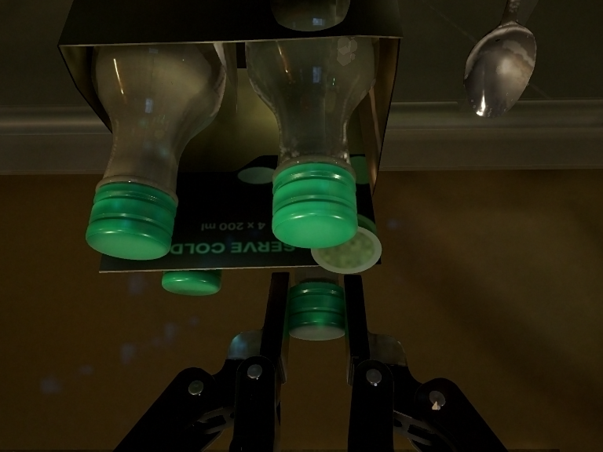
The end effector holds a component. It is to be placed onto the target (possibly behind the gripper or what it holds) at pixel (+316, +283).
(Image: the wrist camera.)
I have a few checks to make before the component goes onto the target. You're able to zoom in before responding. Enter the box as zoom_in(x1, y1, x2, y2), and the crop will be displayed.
zoom_in(270, 250, 390, 370)
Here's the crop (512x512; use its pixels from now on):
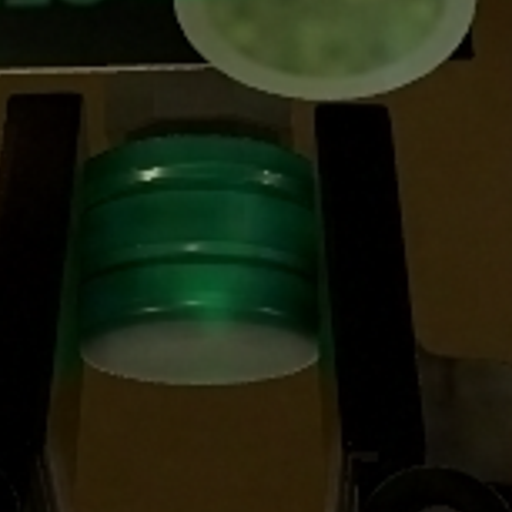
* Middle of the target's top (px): (199, 142)
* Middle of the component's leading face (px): (198, 181)
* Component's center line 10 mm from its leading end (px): (197, 279)
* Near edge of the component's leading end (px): (198, 130)
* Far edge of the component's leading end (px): (199, 225)
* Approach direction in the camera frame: [0.00, -0.91, 0.41]
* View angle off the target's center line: 74°
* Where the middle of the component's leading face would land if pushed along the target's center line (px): (198, 131)

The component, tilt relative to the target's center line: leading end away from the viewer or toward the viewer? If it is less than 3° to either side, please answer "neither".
Away

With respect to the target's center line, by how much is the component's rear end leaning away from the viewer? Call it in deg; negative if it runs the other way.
-7

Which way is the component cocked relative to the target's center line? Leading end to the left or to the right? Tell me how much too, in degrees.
1° right

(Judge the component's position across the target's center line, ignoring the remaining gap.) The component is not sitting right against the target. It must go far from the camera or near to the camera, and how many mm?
Far from the camera, by 4 mm.

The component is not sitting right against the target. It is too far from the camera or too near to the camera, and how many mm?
Too near to the camera, by 4 mm.
